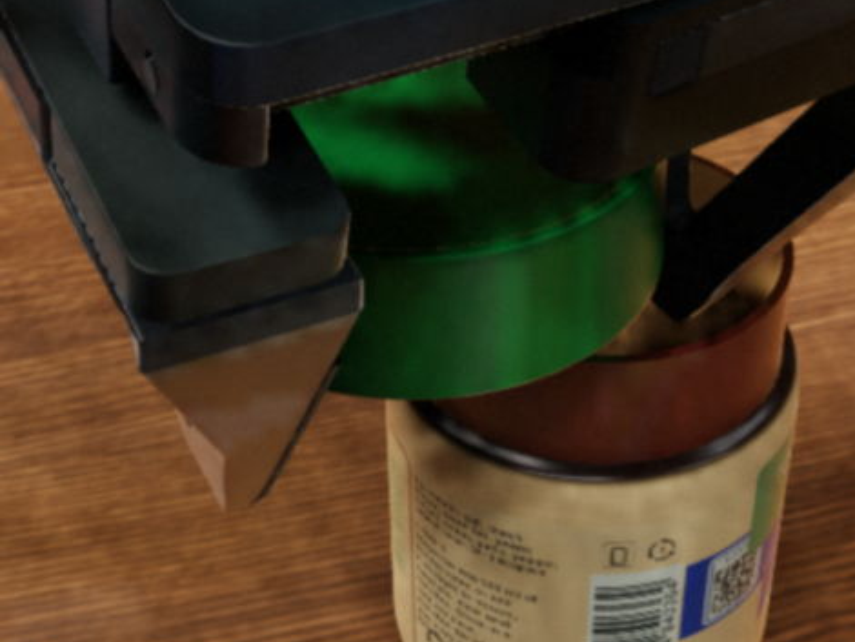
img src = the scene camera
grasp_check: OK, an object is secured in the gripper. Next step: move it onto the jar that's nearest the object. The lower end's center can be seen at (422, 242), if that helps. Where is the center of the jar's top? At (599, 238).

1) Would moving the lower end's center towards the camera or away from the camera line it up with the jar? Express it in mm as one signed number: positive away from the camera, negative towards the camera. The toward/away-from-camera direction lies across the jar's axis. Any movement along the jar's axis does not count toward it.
19.8

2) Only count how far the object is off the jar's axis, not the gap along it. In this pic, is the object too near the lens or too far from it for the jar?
Too near
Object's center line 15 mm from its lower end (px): (419, 150)
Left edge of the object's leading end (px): (180, 240)
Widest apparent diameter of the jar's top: 388 px
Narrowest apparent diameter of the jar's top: 224 px
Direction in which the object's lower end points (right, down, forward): [-0.03, 0.81, 0.58]
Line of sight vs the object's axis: 55°
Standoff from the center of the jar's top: 12.6 mm
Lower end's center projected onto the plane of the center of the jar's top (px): (423, 315)
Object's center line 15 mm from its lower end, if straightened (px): (420, 150)
